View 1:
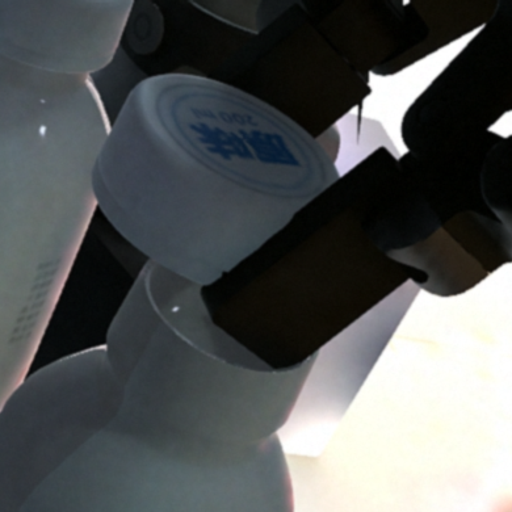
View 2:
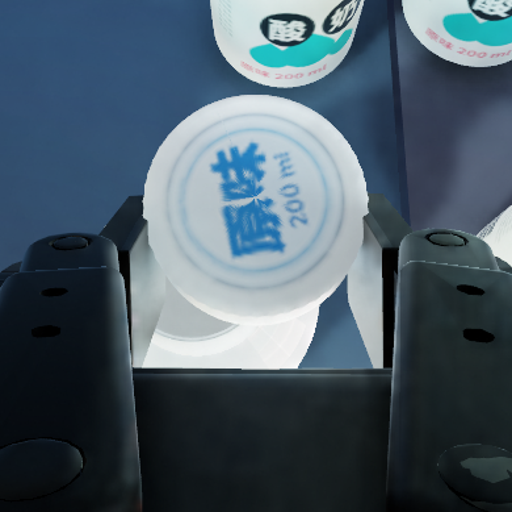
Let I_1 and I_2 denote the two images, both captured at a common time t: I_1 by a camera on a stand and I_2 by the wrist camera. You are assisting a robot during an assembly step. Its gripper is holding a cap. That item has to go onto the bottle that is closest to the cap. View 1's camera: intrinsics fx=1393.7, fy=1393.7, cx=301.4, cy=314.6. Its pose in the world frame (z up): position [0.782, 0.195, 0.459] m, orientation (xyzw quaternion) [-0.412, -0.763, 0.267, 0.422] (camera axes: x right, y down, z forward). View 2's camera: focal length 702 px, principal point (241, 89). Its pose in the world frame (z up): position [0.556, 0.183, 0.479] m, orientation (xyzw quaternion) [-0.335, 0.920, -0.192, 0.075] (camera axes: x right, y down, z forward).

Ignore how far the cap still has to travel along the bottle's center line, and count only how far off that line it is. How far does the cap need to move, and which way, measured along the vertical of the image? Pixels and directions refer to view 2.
6.3 mm toward the bottom

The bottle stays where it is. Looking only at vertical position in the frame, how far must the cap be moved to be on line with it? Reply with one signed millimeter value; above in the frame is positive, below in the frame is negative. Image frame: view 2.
-6.3 mm

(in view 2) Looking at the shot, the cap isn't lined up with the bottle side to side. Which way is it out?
Right

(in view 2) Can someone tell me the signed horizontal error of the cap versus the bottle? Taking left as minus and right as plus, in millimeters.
+12.5 mm

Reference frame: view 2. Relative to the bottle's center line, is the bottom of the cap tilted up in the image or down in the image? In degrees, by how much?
Up, 1.7°

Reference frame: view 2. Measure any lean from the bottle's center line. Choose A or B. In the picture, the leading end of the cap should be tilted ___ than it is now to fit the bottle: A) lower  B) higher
A
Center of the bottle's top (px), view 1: (232, 308)
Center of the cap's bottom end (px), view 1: (199, 218)
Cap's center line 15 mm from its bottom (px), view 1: (237, 148)
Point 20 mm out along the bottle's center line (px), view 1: (282, 214)
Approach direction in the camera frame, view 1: [-0.42, 0.75, 0.50]
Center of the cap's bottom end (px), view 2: (255, 217)
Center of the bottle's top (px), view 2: (193, 258)
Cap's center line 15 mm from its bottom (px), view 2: (255, 199)
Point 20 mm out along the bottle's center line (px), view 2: (185, 238)
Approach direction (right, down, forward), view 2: [0.01, 0.40, 0.92]
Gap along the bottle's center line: 8.5 mm
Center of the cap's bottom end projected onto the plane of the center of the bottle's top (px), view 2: (255, 227)
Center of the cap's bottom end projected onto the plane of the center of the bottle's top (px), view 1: (180, 257)
